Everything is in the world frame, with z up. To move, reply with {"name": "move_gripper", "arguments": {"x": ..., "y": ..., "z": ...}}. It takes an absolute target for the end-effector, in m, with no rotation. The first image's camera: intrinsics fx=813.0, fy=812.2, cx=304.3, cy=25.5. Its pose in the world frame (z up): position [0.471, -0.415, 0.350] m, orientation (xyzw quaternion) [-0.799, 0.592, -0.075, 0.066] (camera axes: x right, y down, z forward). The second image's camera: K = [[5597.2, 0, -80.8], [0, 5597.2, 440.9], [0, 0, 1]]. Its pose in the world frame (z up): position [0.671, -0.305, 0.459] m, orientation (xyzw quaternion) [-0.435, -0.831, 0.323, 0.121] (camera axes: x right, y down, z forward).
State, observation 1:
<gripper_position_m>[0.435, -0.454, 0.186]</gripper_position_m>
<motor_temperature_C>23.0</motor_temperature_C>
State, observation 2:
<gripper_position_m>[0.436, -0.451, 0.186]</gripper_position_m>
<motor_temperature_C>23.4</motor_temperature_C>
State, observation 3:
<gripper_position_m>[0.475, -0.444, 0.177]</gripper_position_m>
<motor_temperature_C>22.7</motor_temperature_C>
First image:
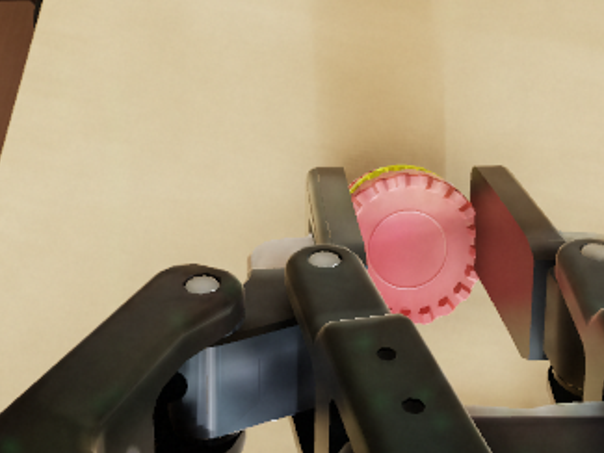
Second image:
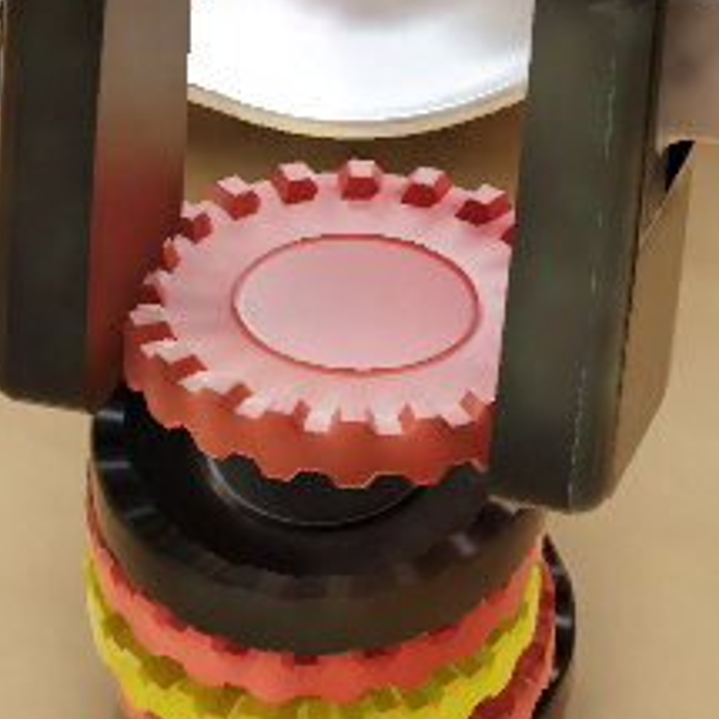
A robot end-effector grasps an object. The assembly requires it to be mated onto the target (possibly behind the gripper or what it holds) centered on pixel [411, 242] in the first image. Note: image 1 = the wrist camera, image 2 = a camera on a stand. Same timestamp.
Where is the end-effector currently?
[0.475, -0.444, 0.177]
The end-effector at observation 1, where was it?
[0.435, -0.454, 0.186]
